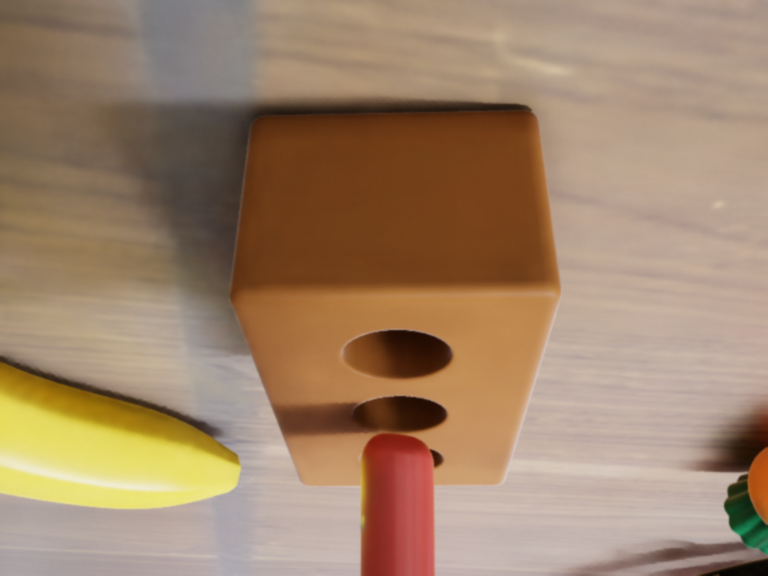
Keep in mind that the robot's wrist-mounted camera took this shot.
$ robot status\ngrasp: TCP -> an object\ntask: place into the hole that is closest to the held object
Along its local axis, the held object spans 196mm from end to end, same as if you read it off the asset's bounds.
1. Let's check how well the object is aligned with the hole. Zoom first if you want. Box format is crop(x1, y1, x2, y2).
crop(270, 350, 490, 570)
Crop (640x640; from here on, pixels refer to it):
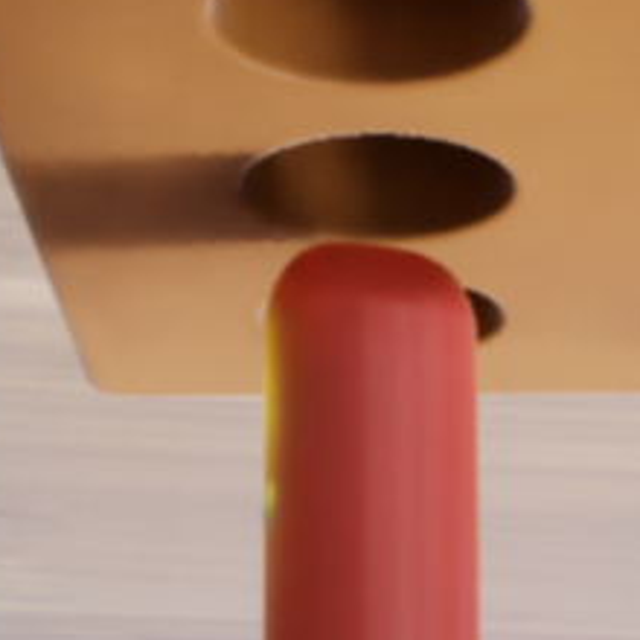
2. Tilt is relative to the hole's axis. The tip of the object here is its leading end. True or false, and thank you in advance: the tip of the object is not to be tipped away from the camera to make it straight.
False
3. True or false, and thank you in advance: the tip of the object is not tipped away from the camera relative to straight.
True
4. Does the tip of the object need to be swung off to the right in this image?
No.
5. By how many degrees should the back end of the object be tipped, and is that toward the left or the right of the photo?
5°, toward the right.
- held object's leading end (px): [369, 250]
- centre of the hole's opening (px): [376, 190]
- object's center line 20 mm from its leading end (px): [347, 536]
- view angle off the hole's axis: 67 degrees
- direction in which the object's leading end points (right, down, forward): [0.08, -0.89, 0.44]
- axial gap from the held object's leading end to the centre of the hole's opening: 4.5 mm
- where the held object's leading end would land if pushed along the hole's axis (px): [369, 192]
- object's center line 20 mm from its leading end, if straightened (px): [371, 531]
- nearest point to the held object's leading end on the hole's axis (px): [376, 249]
